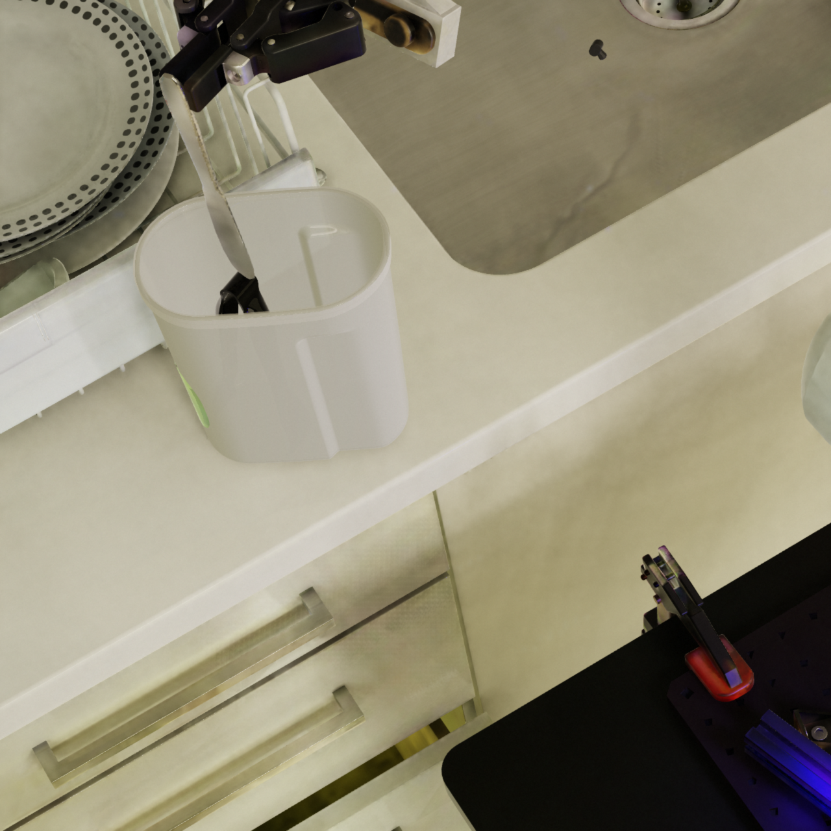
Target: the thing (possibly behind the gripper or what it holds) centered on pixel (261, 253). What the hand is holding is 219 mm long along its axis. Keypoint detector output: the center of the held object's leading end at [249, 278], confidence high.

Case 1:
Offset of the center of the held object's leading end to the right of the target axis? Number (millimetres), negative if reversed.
-11.8
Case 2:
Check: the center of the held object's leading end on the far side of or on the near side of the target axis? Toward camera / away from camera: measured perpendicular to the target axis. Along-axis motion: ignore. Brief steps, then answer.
Bottom at [249, 278], target at [261, 253]
Gap along the axis ≈ 2.3 mm
Pushed straight in, it lands at [249, 280]
Its miss has a component of 23.2 px to the near side
Scale that way ≈ 1.24 px/mm
Offset = 23.2 / 1.24 = 18.7 mm
Answer: Near side
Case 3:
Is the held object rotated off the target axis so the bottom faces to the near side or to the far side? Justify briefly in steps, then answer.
Bottom at [249, 278]
50 mm back along its center line: [233, 236]
If it were straight, that would be at [235, 231]
The difference has a component of 4.2 px to the near side
At about 1.26 px/mm, that's 4.2 / 1.26 = 3.3 mm
Its back end leans asin(3.3 / 50) = 4° that way, so its bottom points to the far side
Answer: Far side
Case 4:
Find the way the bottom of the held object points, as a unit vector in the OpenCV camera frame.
[0.14, 0.47, 0.87]
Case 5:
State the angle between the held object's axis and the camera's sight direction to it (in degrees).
34°
